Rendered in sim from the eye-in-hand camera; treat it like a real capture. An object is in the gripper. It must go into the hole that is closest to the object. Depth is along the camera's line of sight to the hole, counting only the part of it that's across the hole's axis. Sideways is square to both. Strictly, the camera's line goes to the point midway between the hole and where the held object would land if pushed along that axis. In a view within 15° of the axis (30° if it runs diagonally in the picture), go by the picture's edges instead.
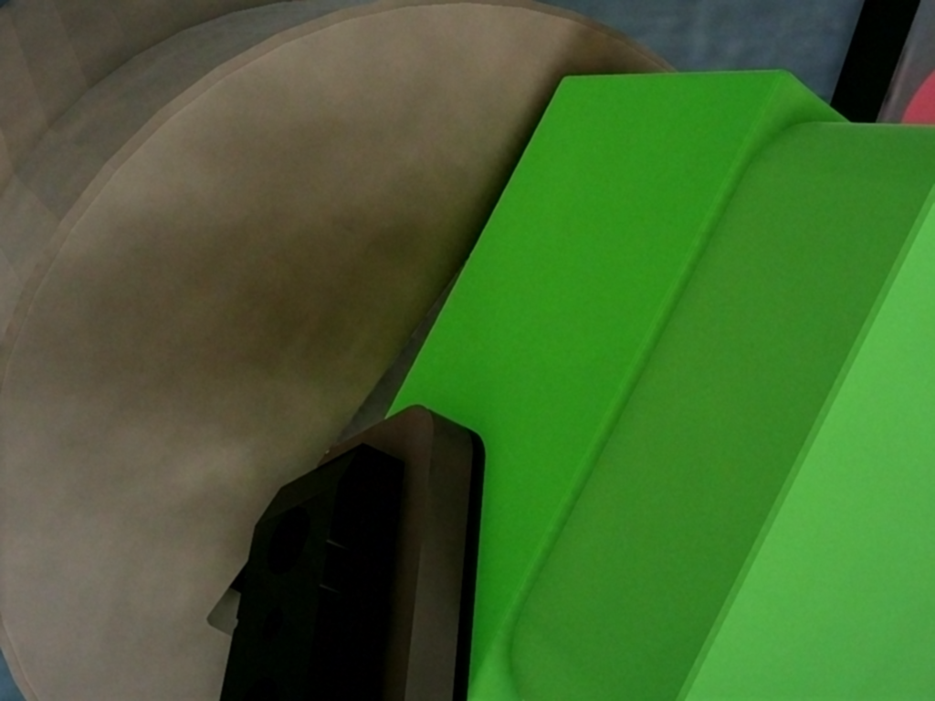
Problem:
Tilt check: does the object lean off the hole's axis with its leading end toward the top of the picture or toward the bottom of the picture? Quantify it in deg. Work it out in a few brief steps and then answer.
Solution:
Leading end at (535, 364)
50 mm back along its center line: (858, 493)
If it were straight, that would be at (846, 524)
The difference has a component of 32.9 px toward the top of the picture
At about 11.94 px/mm, that's 32.9 / 11.94 = 2.8 mm
Its rear end leans asin(2.8 / 50) = 3° that way, so its leading end points toward the bottom of the picture
Answer: 3° down
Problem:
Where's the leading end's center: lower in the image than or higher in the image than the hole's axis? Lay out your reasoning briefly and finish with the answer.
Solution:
Leading end at (535, 364), hole at (465, 464)
Gap along the axis ≈ 8.5 mm
Pushed straight in, it lands at (500, 347)
Its miss has a component of 118.6 px toward the top of the picture
Scale that way ≈ 7.68 px/mm
Offset = 118.6 / 7.68 = 15.4 mm
Answer: higher
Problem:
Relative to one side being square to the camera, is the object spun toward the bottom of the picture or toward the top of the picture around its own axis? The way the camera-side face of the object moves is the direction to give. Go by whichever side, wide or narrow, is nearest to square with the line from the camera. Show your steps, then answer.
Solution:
Across its leading end, its midline runs from (416, 595) to (650, 139)
Square to the camera, that would run from (440, 602) to (630, 125)
So it's rolled about 7° toward the top of the picture
Answer: up
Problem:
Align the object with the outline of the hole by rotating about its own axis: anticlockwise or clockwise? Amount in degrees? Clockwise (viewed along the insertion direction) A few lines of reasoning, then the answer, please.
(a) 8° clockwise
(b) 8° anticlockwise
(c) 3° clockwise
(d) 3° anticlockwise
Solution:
Across its leading end, its midline runs from (416, 595) to (650, 139)
Matched to the hole, that would run from (389, 582) to (672, 159)
So it's rolled about 8° anticlockwise
Answer: a
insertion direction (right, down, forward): [-0.47, -0.26, 0.85]
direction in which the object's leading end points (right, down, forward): [-0.49, -0.20, 0.85]
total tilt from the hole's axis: 3°
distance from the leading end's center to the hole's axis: 16.3 mm
